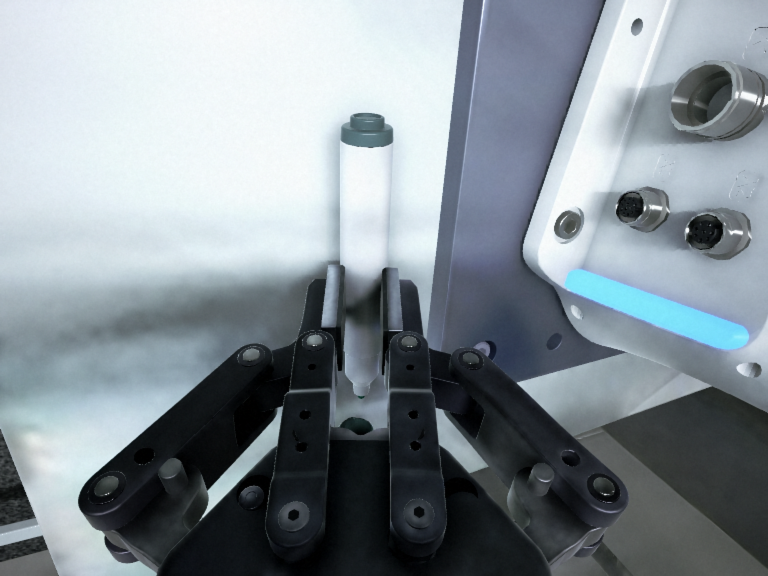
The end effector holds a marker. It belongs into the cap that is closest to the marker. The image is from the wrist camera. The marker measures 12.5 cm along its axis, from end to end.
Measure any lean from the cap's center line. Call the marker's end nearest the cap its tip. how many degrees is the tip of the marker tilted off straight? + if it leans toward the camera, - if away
-6°

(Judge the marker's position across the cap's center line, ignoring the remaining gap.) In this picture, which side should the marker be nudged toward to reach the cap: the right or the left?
It should be nudged toward the left.

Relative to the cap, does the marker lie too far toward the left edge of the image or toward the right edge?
It lies too far toward the right edge.

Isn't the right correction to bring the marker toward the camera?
Yes
